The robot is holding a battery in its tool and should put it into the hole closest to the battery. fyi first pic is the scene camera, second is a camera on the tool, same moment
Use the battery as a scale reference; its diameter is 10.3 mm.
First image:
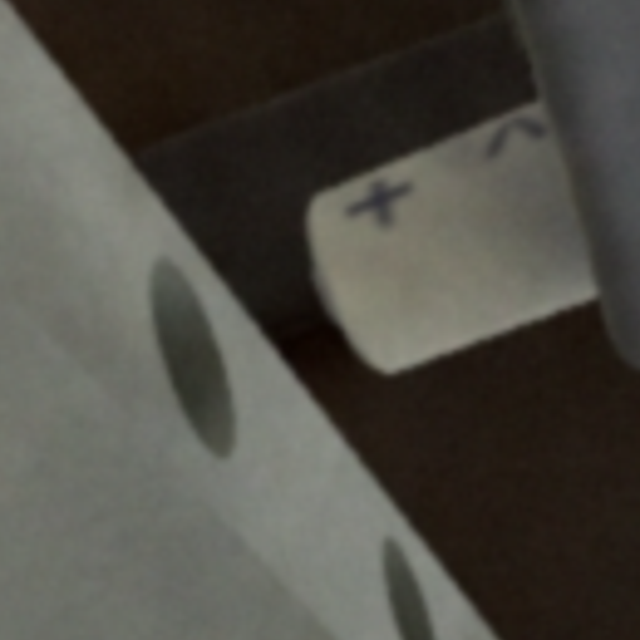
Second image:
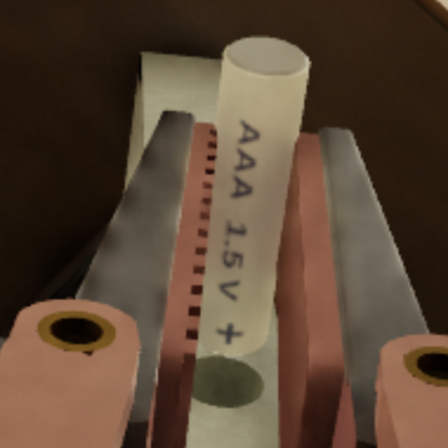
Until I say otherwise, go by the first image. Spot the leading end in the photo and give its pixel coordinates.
[327, 294]

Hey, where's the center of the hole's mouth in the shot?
[193, 357]

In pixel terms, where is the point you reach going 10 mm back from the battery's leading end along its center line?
[505, 223]

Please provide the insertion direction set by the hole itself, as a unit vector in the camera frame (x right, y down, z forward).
[-0.86, 0.30, 0.42]

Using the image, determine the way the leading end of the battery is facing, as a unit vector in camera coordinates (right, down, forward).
[-0.82, 0.36, 0.45]

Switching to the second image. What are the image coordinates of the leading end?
[228, 339]

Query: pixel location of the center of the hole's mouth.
[221, 381]

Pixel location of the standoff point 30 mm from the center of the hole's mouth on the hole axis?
[251, 199]

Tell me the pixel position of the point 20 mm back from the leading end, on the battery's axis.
[244, 220]

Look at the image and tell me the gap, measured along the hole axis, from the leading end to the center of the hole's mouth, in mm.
8.4 mm

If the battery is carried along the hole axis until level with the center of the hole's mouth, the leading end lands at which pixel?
[220, 387]

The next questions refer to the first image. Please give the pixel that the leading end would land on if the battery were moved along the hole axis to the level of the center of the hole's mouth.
[183, 341]

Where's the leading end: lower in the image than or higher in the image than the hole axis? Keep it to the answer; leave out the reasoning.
higher

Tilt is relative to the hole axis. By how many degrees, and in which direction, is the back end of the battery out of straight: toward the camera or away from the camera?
2°, toward the camera

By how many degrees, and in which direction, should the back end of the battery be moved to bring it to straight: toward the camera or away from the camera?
2°, away from the camera

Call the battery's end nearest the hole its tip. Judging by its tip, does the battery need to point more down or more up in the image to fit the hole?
up

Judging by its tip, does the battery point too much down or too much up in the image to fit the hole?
down

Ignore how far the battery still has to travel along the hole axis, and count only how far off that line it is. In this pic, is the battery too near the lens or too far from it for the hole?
Too near

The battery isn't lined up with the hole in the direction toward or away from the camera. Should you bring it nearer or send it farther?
Farther
